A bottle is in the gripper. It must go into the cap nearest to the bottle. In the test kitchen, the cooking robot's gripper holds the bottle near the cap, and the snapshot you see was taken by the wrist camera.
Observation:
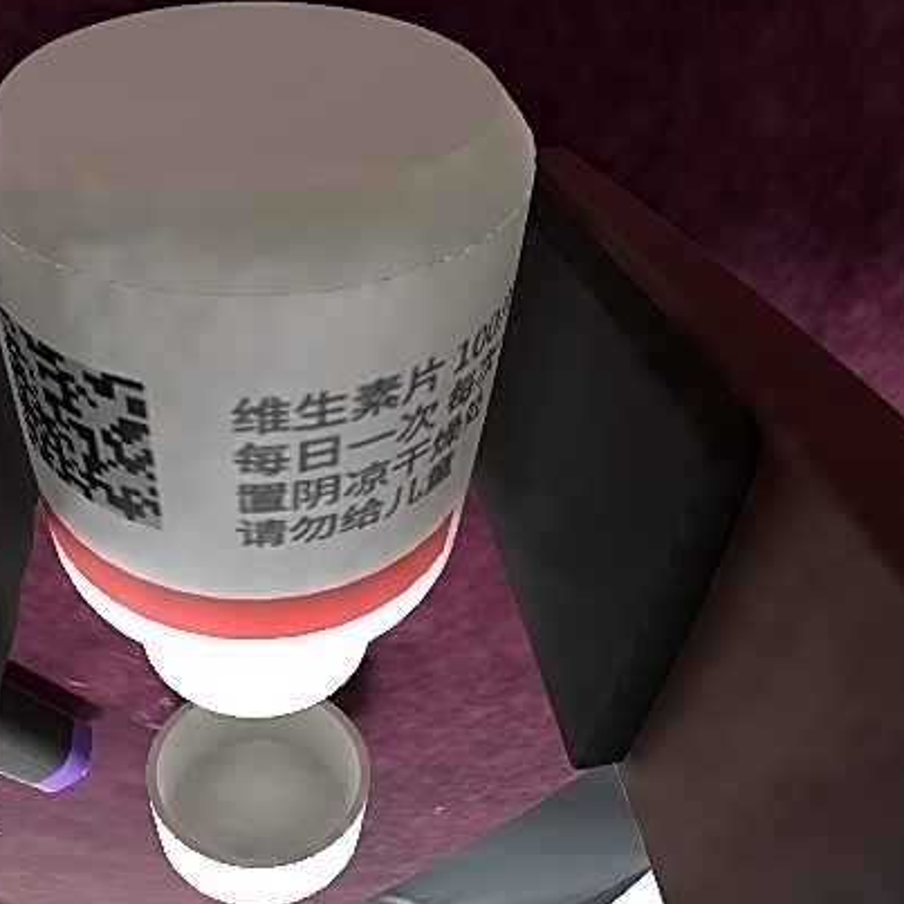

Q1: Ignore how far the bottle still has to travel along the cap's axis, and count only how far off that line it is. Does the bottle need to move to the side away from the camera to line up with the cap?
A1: No
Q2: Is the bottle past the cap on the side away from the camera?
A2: Yes
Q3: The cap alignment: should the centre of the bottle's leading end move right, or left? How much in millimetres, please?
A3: 0 mm
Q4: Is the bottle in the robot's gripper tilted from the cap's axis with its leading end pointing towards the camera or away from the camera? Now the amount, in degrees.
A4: 6 deg away
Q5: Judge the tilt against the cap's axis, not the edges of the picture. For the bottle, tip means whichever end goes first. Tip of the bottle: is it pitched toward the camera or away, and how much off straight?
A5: Away, 6°
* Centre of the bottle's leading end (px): [255, 615]
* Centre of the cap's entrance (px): [258, 769]
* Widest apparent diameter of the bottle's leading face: 230 px
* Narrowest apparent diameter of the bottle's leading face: 190 px
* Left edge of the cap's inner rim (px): [155, 769]
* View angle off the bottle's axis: 32 deg
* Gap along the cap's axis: 34 mm
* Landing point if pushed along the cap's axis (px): [258, 759]
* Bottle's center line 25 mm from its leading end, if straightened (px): [252, 441]
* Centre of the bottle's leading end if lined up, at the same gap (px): [254, 627]
